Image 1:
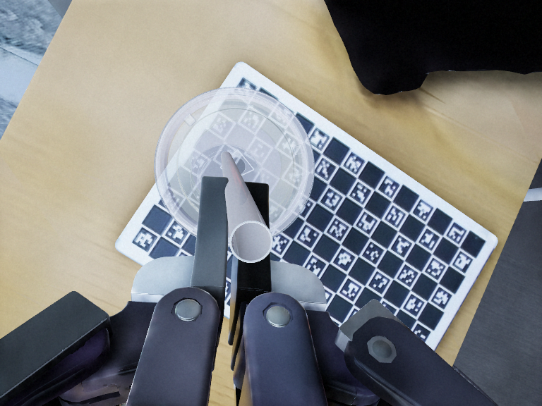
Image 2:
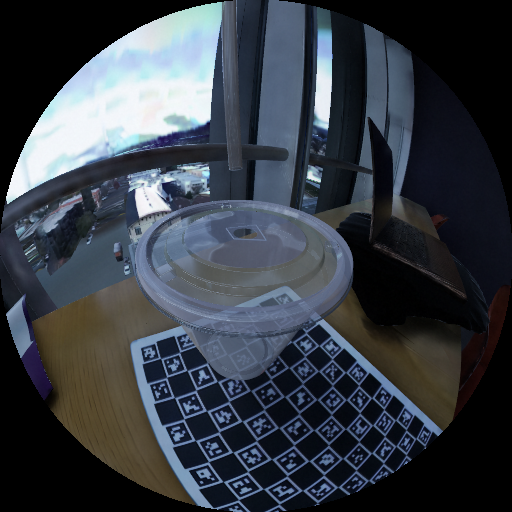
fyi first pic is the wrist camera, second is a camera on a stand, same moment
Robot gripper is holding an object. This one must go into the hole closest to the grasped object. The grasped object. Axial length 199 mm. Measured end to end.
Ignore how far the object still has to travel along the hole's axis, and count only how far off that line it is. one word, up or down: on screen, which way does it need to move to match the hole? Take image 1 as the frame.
down
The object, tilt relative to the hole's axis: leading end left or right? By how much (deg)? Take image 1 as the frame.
right, 1°
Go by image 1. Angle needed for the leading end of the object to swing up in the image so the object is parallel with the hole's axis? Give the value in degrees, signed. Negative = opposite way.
-10
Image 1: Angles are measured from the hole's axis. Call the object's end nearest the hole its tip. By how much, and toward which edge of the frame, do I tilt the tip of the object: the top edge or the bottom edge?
10° toward the bottom edge
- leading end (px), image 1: [226, 156]
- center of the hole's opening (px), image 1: [238, 164]
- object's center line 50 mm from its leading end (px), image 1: [228, 163]
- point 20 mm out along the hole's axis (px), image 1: [240, 161]
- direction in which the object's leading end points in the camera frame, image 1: [-0.11, -0.16, 0.98]
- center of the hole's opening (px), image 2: [248, 231]
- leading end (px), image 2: [235, 168]
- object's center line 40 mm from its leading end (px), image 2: [230, 79]
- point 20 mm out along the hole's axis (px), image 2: [250, 189]
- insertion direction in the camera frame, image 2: [-0.06, 0.83, 0.56]
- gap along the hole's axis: 28.0 mm
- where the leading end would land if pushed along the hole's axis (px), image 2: [234, 226]
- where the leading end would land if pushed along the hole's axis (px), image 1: [224, 161]
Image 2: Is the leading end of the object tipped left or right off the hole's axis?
right
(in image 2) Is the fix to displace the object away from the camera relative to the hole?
No
